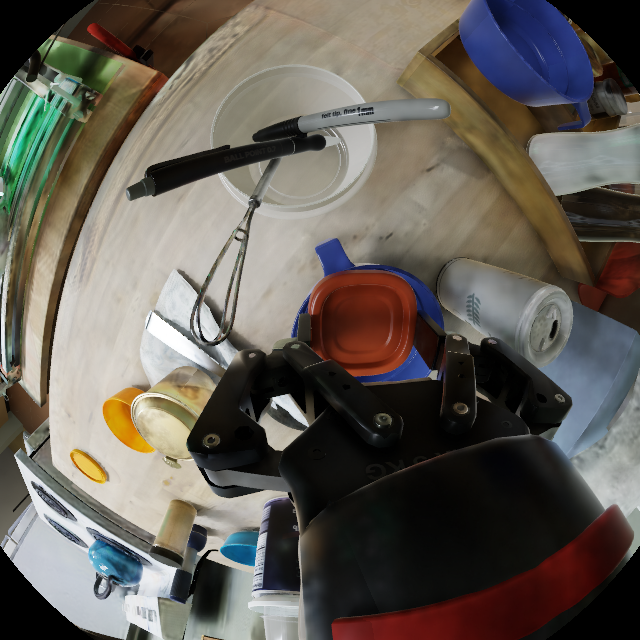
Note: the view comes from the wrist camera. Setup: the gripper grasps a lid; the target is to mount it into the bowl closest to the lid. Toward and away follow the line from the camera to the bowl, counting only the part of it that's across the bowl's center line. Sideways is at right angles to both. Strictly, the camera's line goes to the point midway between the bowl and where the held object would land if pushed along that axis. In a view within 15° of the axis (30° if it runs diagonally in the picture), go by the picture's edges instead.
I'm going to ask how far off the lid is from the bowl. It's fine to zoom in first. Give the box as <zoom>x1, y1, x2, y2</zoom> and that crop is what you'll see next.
<zoom>190, 160, 500, 470</zoom>
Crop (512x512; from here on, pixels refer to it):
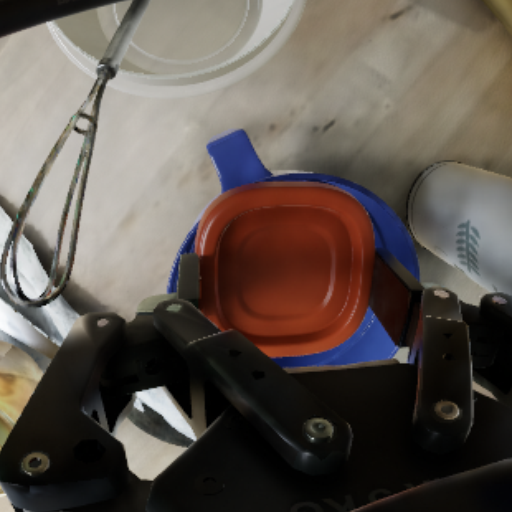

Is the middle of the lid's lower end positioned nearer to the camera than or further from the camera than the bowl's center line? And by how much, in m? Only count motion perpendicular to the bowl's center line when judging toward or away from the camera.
nearer, 0.0179 m

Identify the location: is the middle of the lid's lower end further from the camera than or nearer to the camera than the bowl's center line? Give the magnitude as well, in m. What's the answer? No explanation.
nearer, 0.0179 m
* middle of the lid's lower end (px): (284, 270)
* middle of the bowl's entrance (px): (300, 306)
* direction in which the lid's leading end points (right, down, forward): [-0.04, -0.33, 0.94]
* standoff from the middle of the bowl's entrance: 0.0020 m
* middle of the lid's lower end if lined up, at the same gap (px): (301, 309)
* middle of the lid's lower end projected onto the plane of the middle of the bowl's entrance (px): (283, 268)
